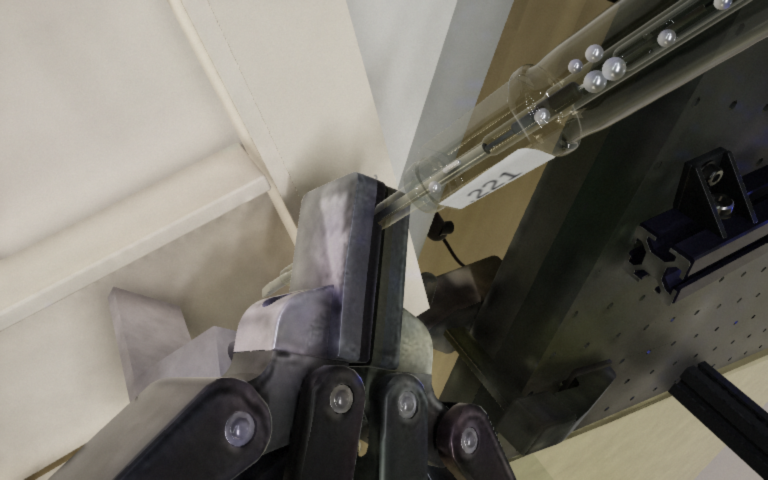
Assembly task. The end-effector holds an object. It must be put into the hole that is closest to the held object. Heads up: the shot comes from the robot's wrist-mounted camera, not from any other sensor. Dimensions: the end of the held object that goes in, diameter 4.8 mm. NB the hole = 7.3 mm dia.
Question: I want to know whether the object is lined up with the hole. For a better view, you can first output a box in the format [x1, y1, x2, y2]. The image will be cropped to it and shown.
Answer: [170, 220, 340, 390]
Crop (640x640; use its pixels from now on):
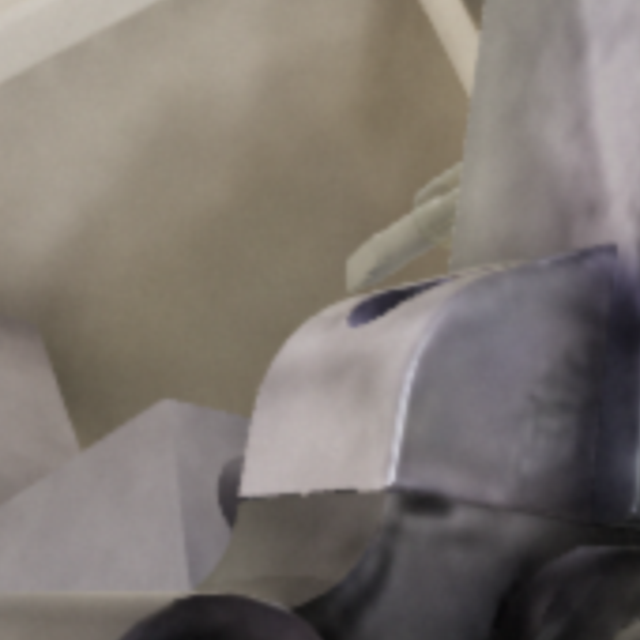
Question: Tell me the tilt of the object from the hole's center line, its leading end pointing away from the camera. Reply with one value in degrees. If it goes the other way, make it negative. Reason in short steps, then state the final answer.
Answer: If it were straight, the object would be seen about 54° from end-on
It's seen about 34° from end-on
Its back end leans 54 - 34 = 20° towards the camera, so its leading end points away from the camera
Final answer: 20
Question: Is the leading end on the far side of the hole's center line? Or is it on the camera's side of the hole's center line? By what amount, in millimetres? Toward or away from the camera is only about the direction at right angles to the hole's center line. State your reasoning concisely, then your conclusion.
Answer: Leading end at (348, 277), hole at (258, 503)
Gap along the axis ≈ 9.2 mm
Pushed straight in, it lands at (261, 334)
Its miss has a component of 93.0 px away from the camera
Scale that way ≈ 9.37 px/mm
Offset = 93.0 / 9.37 = 9.9 mm
Final answer: Far side, 9.9 mm
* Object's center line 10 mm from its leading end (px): (418, 231)
